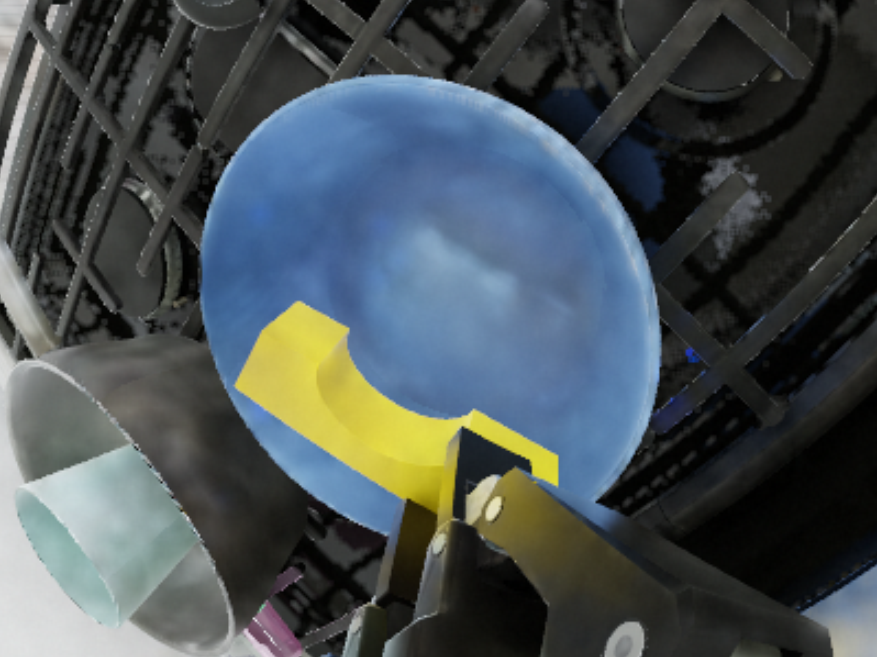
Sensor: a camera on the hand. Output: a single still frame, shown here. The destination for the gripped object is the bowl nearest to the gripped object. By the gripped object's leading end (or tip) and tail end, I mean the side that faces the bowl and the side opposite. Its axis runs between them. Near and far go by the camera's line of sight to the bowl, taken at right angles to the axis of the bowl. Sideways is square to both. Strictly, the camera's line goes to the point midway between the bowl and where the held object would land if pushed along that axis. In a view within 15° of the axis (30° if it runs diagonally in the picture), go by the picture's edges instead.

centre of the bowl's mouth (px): [387, 345]
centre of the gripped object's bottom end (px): [411, 406]
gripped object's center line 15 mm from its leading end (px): [398, 432]
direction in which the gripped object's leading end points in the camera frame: [0.20, -0.19, 0.96]
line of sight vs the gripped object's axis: 33°
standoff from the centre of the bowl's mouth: 15 mm
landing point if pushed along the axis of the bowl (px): [430, 385]
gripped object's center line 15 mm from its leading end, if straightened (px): [388, 431]
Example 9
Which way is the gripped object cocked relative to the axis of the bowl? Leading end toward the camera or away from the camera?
away
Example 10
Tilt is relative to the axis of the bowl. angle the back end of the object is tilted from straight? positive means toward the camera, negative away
+8°
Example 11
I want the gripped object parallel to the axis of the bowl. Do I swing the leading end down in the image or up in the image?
down
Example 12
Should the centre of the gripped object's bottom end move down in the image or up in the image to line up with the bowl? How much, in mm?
up, 19 mm
